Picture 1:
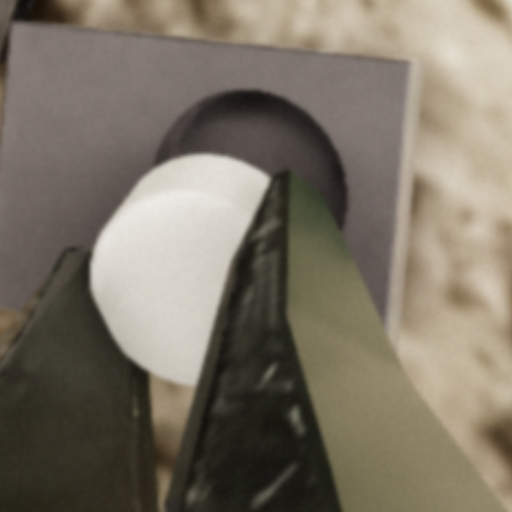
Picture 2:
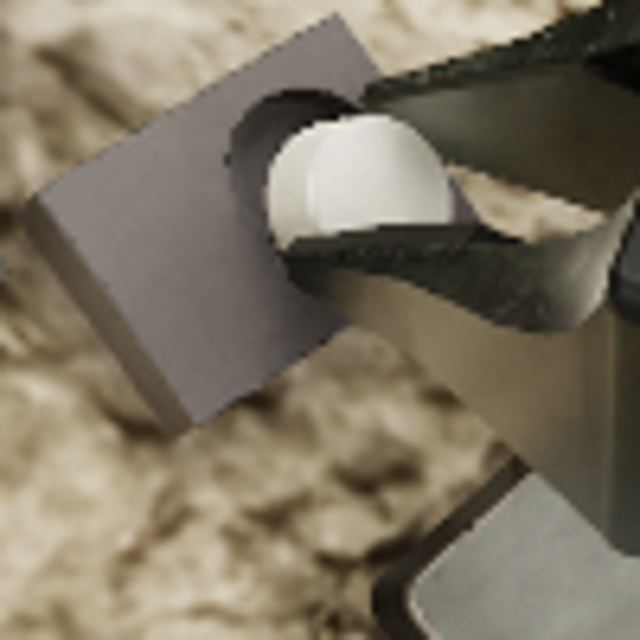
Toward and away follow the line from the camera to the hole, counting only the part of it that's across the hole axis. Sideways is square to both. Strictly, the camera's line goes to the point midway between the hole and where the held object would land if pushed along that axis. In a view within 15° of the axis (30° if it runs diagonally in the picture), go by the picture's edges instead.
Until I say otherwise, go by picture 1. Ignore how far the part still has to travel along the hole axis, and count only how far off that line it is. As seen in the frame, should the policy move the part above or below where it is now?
Above

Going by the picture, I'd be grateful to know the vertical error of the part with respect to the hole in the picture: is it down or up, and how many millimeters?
Down, 4.4 mm

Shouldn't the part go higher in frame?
Yes

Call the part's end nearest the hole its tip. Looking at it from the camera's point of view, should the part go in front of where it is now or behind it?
front

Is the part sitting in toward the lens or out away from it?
out

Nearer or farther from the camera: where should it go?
nearer

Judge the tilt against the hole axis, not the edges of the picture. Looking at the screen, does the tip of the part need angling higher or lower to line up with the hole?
Lower

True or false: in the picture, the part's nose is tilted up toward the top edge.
True

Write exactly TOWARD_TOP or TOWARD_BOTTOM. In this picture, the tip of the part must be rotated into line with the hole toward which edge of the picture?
TOWARD_BOTTOM
